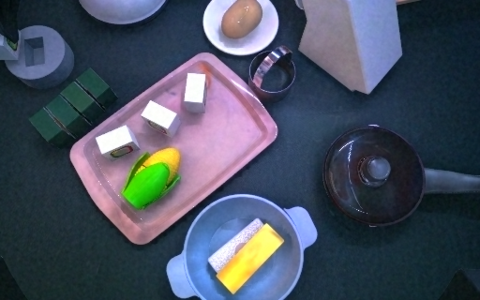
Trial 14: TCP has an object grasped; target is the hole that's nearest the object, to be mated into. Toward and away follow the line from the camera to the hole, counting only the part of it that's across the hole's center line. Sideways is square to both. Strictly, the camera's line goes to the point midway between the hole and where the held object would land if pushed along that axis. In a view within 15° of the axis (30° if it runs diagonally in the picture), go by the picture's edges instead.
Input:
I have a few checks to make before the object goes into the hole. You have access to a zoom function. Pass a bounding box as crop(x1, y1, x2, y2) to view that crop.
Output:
crop(0, 0, 100, 100)
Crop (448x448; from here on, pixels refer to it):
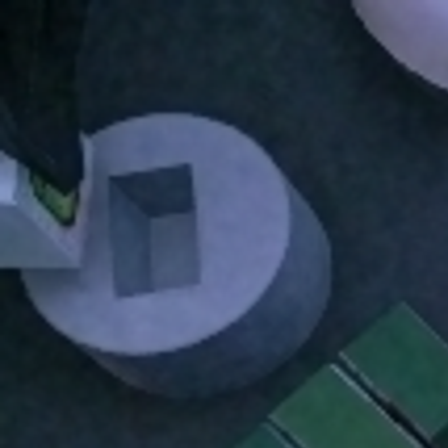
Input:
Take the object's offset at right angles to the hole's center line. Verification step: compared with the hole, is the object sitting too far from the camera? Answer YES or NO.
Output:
YES
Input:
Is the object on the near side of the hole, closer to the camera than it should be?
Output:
No
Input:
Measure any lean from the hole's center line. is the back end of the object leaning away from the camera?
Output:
no
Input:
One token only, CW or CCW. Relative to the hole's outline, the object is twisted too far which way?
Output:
CW
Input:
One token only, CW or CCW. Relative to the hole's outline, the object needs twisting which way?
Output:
CCW
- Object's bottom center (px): (47, 206)
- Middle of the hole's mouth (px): (153, 230)
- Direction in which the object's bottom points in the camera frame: [-0.11, 0.22, 0.97]
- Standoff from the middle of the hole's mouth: 7.3 mm
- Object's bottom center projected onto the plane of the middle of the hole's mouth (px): (62, 220)
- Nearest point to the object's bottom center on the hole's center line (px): (139, 216)
